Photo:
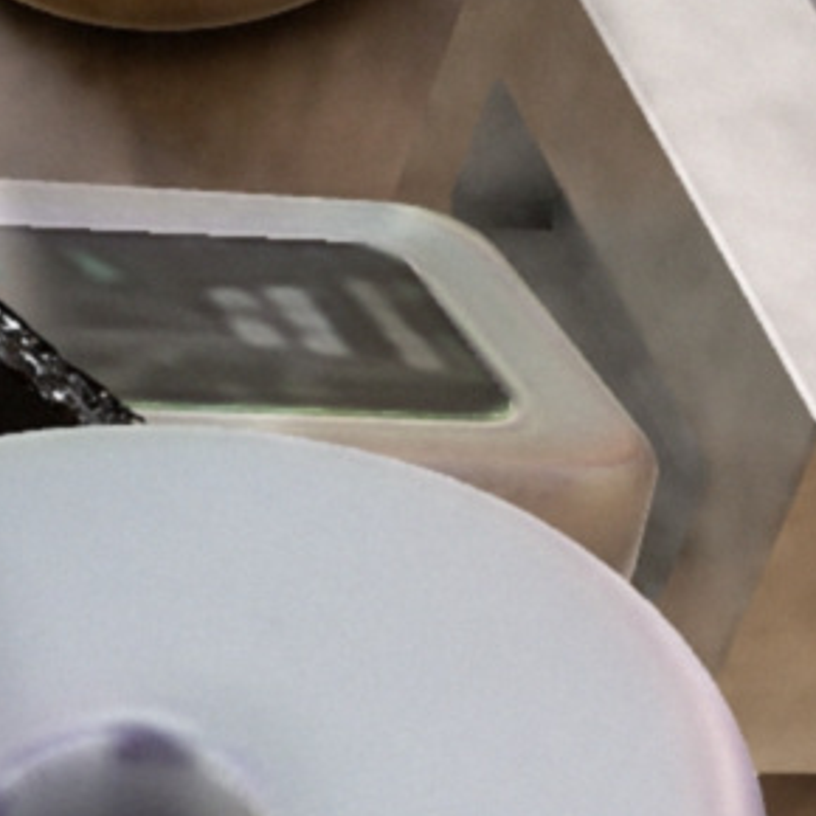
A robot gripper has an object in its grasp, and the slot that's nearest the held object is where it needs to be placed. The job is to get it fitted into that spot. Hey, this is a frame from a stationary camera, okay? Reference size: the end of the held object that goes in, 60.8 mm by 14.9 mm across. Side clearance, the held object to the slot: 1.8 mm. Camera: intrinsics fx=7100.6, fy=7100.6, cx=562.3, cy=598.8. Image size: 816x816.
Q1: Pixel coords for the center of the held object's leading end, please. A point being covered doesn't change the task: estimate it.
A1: (562, 398)
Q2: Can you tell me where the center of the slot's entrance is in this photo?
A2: (573, 335)
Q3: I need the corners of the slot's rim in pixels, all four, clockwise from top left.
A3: (497, 68), (713, 471), (653, 616), (443, 211)
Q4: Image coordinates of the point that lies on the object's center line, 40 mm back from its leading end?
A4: (196, 383)
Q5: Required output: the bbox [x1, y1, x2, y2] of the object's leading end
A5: [454, 222, 677, 584]
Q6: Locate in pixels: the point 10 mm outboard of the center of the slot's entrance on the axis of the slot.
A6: (483, 332)
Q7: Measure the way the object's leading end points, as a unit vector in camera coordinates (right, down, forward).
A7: [0.90, 0.02, 0.44]
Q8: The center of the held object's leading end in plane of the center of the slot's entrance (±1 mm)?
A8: Yes
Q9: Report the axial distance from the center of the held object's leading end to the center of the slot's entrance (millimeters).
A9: 1 mm
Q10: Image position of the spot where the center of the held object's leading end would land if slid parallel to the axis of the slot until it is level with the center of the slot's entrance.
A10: (567, 398)
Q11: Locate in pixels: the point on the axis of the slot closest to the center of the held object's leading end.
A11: (568, 335)
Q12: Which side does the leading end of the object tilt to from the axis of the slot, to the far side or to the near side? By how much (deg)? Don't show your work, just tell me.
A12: 0°
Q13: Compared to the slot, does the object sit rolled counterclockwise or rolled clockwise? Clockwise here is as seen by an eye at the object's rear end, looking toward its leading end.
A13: Counterclockwise
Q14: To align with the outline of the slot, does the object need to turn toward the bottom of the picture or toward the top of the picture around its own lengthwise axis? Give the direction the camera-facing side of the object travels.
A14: Down
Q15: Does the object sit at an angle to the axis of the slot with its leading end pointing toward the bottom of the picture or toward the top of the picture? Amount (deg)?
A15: 0°
